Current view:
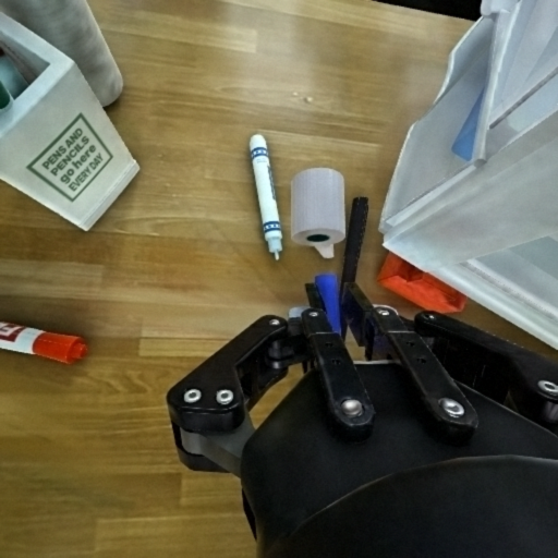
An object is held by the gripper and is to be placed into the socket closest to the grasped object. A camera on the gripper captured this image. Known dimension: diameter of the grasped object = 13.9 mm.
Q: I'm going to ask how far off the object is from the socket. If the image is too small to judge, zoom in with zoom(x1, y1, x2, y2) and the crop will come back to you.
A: zoom(210, 200, 370, 360)
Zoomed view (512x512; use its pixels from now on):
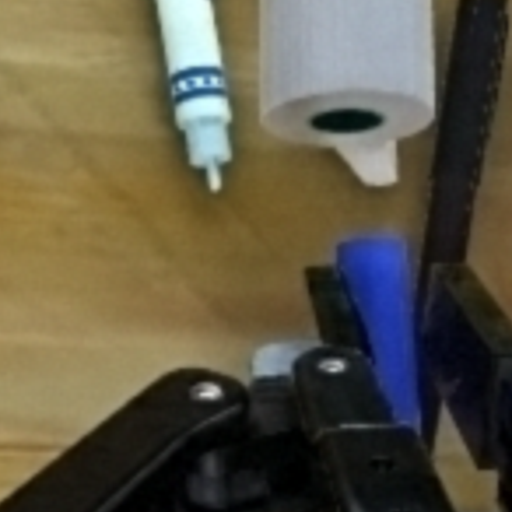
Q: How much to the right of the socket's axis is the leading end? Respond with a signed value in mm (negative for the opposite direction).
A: +4.3
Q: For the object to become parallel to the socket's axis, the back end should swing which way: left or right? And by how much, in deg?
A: 3 deg left
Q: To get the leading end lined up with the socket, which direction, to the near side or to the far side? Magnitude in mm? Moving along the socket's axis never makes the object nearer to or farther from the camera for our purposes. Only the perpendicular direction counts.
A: Can't tell exactly from this view: somewhere between 4.0 mm to the far side and 14.0 mm to the far side. I'd look again from closer, or from another side.
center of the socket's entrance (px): (346, 121)
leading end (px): (369, 243)
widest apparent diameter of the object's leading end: 71 px
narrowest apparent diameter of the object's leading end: 14 px
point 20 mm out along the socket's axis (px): (347, 214)
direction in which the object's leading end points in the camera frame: [-0.04, -0.98, 0.20]
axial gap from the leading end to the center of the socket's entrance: 27.5 mm
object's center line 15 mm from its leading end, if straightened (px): (371, 319)
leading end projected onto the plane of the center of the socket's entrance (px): (367, 110)
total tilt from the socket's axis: 3 deg
